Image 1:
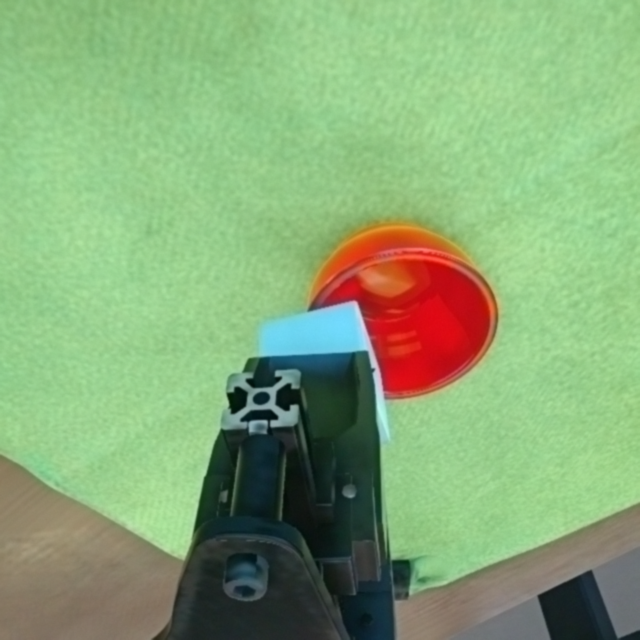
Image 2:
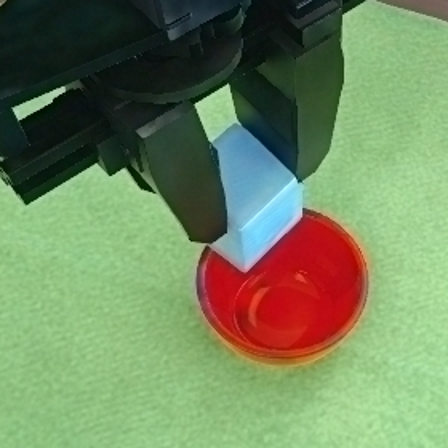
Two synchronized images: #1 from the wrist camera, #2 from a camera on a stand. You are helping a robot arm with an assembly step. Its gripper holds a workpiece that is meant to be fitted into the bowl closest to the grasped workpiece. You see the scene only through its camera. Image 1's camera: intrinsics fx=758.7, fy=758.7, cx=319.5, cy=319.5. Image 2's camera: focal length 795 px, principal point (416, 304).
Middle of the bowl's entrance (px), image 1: (401, 332)
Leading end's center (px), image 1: (321, 346)
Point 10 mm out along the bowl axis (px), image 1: (407, 360)
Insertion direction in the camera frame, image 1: [-0.06, -0.65, 0.76]
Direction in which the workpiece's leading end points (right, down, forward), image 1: [-0.05, -0.66, 0.75]
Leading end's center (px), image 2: (242, 221)
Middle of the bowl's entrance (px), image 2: (283, 278)
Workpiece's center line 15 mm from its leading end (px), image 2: (239, 192)
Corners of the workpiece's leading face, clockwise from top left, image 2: (180, 226), (241, 171), (303, 217), (244, 275)
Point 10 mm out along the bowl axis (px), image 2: (284, 261)
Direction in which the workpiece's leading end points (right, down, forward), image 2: [-0.14, 0.42, 0.90]
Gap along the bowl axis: 3 mm
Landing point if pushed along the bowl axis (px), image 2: (243, 227)
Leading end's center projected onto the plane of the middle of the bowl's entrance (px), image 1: (320, 338)
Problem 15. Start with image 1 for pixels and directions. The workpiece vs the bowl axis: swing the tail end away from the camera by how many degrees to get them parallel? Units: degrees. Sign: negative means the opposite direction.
-1
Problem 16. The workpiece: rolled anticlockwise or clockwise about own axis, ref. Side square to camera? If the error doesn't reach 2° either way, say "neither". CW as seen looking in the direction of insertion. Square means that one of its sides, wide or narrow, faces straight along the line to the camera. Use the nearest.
Anticlockwise
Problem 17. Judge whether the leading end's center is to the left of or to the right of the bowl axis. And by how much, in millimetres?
19 mm left
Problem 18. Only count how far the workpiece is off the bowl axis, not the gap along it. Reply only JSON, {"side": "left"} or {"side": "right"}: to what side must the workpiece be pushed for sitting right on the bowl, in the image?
{"side": "right"}
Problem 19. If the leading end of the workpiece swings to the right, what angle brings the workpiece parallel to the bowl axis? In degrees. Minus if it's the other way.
-1
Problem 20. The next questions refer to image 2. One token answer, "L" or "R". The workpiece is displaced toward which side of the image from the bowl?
L
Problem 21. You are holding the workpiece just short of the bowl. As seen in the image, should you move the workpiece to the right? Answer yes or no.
Yes
